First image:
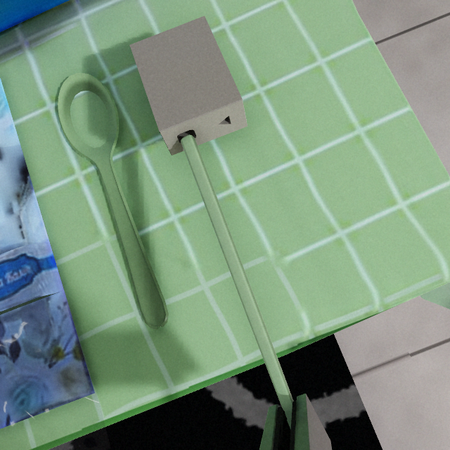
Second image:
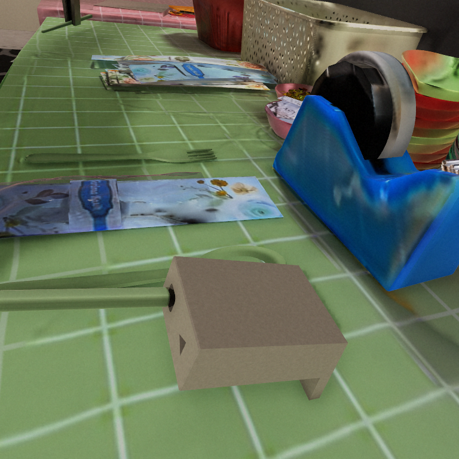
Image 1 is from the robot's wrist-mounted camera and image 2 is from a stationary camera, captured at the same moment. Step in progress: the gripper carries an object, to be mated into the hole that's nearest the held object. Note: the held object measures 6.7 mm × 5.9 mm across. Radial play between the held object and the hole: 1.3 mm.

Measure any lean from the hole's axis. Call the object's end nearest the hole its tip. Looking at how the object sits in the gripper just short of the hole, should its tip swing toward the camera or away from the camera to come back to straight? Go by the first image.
Its tip should swing 4° away from the camera.
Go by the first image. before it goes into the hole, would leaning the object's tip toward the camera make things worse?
yes
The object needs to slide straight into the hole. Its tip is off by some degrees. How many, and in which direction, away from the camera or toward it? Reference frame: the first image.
4 degrees, toward the camera.
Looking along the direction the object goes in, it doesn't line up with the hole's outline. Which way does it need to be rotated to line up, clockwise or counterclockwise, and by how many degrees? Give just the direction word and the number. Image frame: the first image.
clockwise 13
